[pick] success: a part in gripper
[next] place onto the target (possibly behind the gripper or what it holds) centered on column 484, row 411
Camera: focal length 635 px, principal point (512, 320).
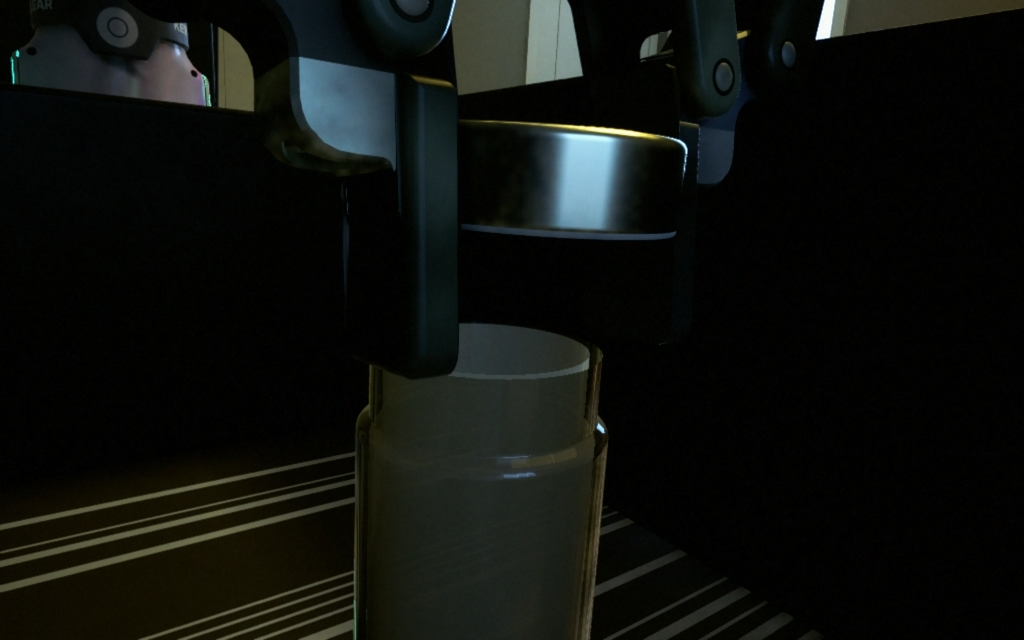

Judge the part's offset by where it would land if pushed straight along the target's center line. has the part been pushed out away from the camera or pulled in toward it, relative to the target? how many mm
pulled in toward the camera, 4 mm

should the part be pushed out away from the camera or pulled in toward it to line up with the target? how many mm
pushed out away from the camera, 4 mm

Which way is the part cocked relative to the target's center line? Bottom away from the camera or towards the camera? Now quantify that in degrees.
away, 1°
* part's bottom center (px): (533, 223)
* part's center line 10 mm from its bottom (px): (538, 159)
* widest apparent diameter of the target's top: 246 px
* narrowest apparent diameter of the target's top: 85 px
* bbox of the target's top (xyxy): [359, 376, 605, 462]
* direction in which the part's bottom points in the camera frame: [-0.07, 0.97, 0.22]
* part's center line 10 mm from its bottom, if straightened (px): (538, 159)
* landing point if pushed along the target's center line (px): (521, 422)
